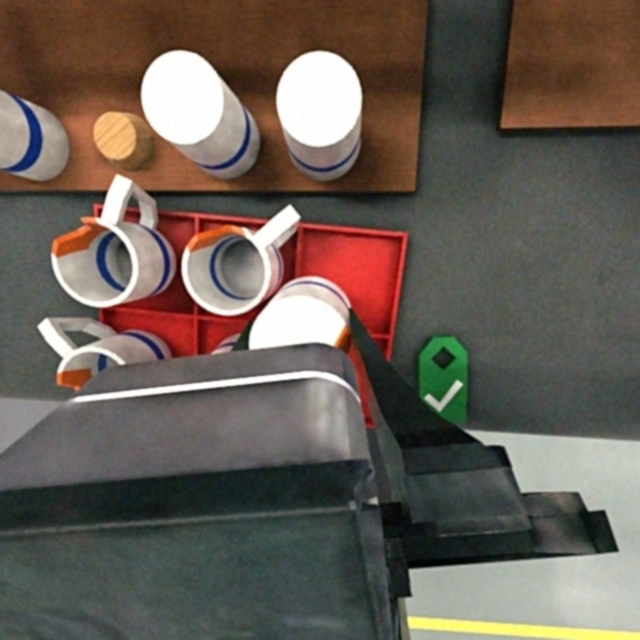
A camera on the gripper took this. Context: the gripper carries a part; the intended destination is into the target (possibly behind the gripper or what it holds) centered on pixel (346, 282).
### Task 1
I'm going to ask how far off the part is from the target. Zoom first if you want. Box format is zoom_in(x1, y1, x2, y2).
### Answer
zoom_in(140, 180, 420, 460)
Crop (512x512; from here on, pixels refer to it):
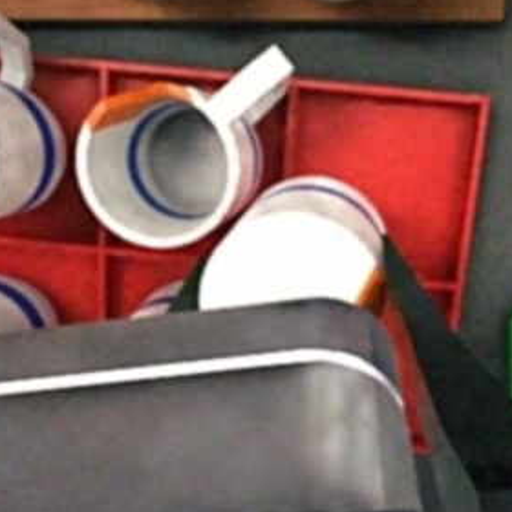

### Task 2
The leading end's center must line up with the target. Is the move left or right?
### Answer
right

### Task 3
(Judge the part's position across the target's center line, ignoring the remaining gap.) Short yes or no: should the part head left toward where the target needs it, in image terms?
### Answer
No

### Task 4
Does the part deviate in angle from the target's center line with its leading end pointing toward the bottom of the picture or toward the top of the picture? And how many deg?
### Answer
1° down

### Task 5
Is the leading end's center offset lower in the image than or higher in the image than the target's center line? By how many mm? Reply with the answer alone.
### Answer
18 mm lower

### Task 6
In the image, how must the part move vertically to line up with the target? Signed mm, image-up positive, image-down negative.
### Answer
+18 mm

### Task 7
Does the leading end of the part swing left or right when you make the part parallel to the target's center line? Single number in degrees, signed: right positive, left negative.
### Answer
0

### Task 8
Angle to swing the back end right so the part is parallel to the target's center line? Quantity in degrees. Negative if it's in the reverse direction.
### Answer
0

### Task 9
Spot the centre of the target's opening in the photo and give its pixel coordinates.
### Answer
(378,187)

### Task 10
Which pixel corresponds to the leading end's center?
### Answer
(312,252)

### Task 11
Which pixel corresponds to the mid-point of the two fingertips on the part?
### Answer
(296,259)

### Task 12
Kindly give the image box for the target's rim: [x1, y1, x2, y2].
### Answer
[281, 85, 482, 284]

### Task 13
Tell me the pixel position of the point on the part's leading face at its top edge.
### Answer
(312,176)

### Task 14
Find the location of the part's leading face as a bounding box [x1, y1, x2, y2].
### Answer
[237, 177, 387, 324]

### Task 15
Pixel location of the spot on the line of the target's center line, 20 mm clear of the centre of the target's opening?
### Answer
(379,192)

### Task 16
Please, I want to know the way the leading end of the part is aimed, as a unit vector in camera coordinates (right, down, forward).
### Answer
[0.04, -0.20, 0.98]

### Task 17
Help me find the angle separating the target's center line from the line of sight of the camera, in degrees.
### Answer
6

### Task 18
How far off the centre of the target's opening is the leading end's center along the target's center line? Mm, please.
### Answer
Can't tell exactly from nearly end-on: about 32 to 58 mm. A look from the side would help.

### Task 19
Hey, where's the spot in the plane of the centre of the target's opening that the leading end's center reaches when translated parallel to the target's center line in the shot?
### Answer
(321,229)
